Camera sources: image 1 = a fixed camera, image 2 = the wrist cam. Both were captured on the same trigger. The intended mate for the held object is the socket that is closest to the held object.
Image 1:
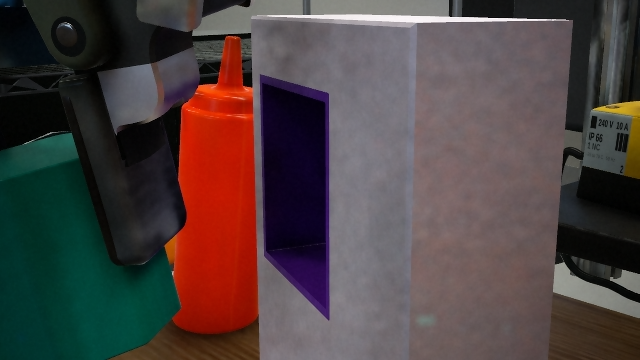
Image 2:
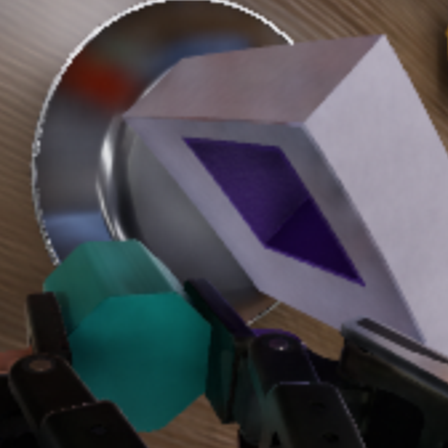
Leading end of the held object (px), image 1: (150, 216)
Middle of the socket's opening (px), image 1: (291, 187)
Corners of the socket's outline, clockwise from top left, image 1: (262, 82), (325, 102), (326, 309), (266, 251)
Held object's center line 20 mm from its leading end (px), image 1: (59, 246)
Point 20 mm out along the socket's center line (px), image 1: (207, 195)
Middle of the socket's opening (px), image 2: (270, 205)
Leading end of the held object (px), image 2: (174, 281)
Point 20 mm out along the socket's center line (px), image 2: (220, 258)
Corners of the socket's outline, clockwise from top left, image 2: (187, 141), (278, 152), (359, 280), (264, 244)
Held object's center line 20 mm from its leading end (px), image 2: (119, 334)
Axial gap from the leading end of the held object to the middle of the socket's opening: 32 mm
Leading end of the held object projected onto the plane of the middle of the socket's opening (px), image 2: (256, 196)
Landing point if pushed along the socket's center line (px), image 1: (287, 201)
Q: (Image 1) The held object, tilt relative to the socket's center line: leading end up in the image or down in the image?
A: Up
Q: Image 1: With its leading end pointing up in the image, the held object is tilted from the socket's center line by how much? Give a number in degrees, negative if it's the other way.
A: +12
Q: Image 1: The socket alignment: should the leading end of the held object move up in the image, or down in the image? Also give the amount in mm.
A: Up, 3 mm
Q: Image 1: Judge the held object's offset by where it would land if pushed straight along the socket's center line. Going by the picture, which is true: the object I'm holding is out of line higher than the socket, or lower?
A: lower
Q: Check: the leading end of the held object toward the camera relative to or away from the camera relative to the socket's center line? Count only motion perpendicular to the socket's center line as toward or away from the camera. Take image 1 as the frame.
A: Away
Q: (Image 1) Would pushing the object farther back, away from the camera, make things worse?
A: Yes
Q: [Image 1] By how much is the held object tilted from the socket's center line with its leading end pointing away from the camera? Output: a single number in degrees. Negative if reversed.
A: +2
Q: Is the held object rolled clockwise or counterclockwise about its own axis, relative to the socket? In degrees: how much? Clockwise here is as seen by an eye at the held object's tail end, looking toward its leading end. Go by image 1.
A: Counterclockwise, 2°
